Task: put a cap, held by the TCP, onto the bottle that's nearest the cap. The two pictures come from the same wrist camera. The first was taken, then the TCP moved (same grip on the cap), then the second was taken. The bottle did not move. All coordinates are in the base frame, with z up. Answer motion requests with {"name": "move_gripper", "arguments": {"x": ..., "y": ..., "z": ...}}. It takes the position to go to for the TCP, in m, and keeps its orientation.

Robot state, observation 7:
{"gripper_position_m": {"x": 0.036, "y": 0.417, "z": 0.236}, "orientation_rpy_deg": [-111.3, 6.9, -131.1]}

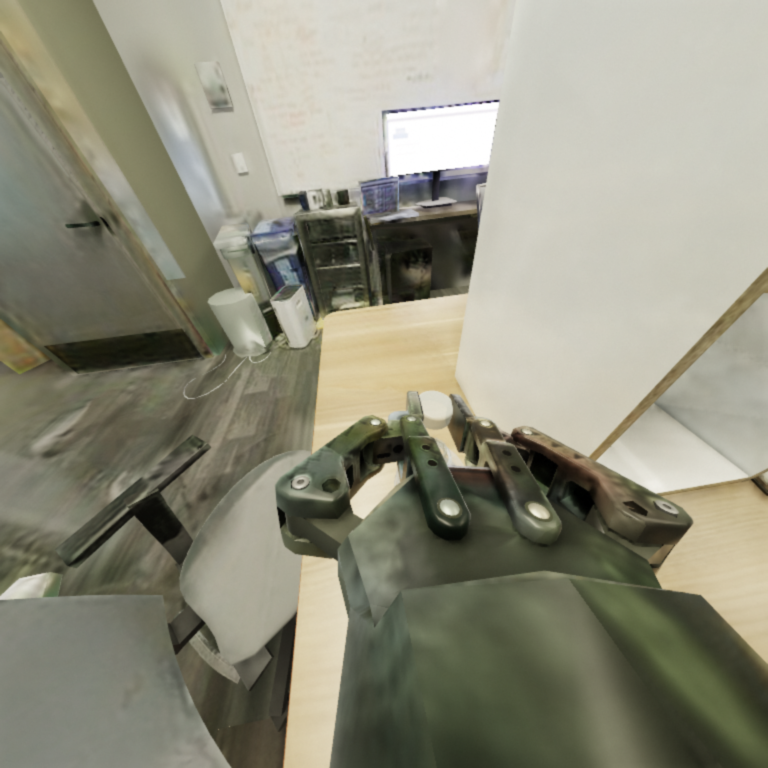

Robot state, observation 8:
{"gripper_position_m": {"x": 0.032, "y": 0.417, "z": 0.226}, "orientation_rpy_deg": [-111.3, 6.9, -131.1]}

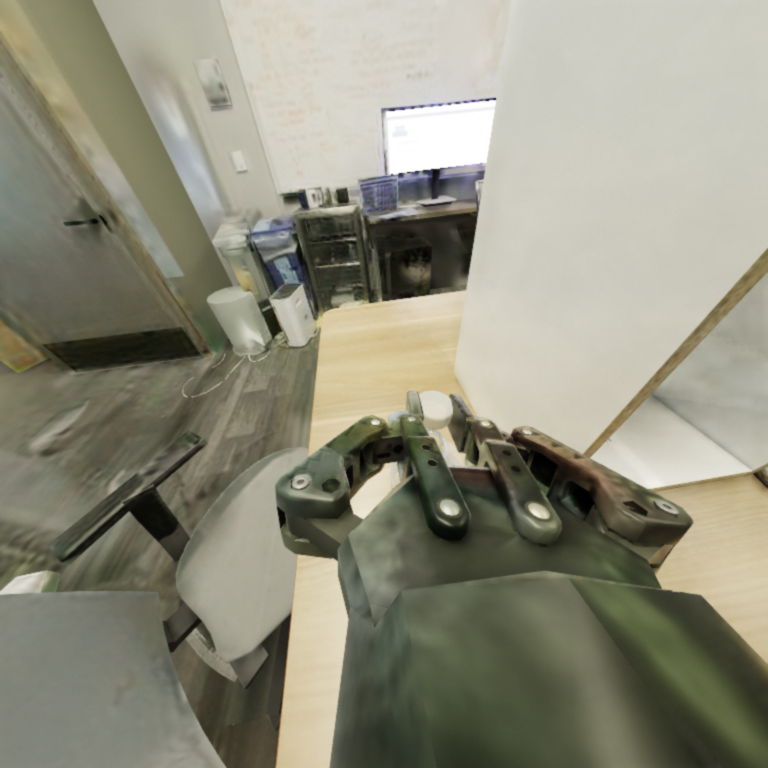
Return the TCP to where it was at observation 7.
{"name": "move_gripper", "arguments": {"x": 0.036, "y": 0.417, "z": 0.236}}
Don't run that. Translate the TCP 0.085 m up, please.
{"name": "move_gripper", "arguments": {"x": 0.032, "y": 0.417, "z": 0.311}}
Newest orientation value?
[-111.3, 6.9, -131.1]
